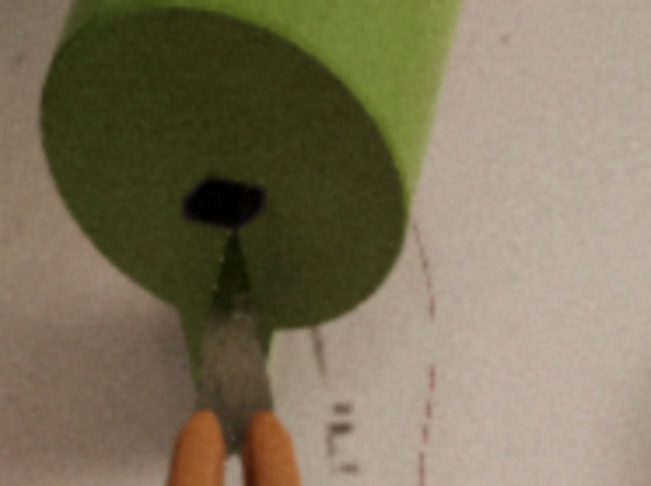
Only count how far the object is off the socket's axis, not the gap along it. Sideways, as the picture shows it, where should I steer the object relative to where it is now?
Further left

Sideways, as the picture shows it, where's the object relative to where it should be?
Too far right

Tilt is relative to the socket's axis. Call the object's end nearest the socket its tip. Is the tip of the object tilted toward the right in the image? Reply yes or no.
no

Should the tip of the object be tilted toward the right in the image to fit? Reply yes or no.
yes
